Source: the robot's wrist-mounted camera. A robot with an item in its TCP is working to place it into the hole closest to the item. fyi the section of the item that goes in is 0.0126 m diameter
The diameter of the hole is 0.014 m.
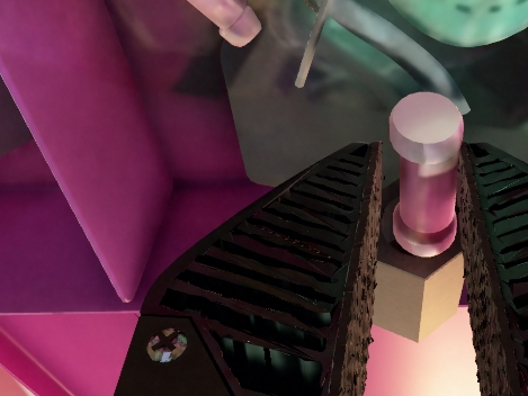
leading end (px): (424, 231)
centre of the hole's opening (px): (415, 223)
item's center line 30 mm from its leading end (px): (433, 139)
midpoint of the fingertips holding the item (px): (418, 156)
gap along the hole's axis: 0.13 cm
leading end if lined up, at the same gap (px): (415, 220)

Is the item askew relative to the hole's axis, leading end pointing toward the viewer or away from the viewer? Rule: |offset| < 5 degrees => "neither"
toward

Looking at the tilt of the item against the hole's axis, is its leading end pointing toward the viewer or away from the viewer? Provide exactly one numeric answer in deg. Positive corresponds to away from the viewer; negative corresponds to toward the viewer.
-6

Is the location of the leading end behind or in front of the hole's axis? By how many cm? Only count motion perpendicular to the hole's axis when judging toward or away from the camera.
in front, 0.22 cm

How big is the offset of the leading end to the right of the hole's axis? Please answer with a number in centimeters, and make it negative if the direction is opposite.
0.19

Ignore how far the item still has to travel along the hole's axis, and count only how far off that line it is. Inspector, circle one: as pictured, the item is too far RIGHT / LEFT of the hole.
Right
